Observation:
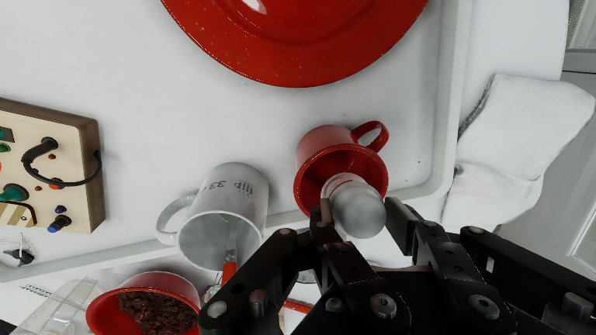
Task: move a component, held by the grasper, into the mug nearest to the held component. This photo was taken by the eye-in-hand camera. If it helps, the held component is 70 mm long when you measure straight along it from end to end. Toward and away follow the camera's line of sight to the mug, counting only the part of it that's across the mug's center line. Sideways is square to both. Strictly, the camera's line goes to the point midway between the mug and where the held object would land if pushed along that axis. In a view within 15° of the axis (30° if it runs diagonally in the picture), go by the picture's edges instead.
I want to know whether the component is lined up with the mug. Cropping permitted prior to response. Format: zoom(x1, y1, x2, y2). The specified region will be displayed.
zoom(230, 125, 440, 335)
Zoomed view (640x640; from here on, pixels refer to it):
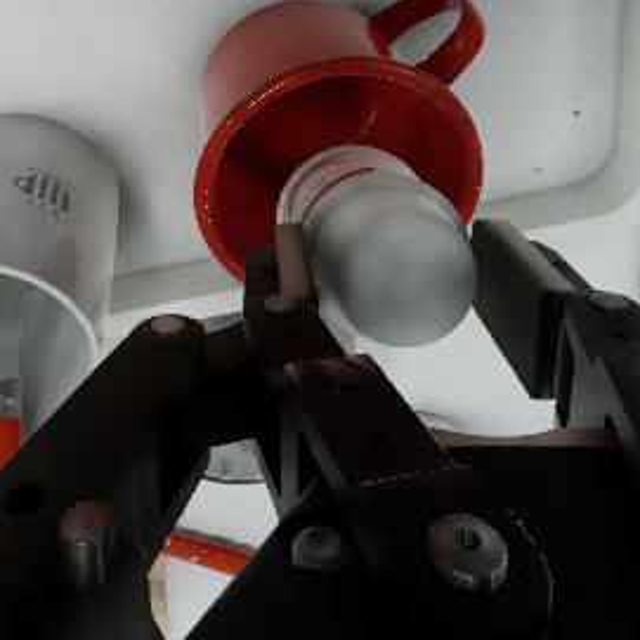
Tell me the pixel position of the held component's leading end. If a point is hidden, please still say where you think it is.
[353, 221]
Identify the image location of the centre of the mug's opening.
[340, 196]
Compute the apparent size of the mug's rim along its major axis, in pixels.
266
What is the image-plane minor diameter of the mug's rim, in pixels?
217
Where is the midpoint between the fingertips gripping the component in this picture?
[385, 259]
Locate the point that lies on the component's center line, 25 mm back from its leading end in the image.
[368, 237]
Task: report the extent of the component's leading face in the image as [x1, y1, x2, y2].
[276, 145, 430, 296]
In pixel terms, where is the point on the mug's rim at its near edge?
[293, 87]
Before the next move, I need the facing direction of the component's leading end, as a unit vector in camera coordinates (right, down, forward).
[0.05, -0.04, 1.00]
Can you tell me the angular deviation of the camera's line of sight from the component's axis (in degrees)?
13
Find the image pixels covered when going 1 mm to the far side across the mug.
2.7
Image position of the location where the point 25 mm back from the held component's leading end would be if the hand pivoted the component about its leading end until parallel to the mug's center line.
[376, 274]
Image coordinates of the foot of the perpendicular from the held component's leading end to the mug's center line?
[351, 221]
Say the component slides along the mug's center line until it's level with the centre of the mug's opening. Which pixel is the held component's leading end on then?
[342, 196]
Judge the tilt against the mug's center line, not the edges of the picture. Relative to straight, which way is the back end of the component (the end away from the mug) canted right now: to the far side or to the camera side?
Camera side
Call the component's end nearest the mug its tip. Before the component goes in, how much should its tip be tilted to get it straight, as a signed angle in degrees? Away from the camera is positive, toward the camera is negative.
-25°
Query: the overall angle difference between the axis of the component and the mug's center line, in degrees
25
